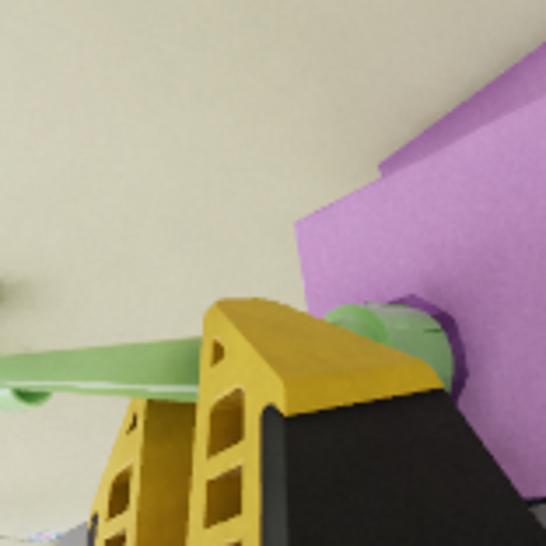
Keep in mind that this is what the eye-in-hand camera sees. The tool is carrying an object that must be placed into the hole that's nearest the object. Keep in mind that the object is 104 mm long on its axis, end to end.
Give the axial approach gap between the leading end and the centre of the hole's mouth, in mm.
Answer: 3.8 mm

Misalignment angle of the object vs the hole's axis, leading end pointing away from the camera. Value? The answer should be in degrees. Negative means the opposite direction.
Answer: -6

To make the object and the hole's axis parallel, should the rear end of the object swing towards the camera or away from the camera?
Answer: Towards

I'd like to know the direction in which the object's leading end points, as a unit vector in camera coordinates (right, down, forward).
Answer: [0.77, 0.01, 0.64]

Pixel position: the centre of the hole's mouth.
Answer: x=405, y=365

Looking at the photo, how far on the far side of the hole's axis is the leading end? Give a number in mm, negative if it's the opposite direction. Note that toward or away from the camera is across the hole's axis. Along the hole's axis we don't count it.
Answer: -2.8

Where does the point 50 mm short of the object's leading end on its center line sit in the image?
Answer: x=241, y=368

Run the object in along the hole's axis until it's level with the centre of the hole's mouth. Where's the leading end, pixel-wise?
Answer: x=414, y=366

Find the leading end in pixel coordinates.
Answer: x=405, y=366

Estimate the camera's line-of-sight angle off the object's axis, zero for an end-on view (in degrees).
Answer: 42°
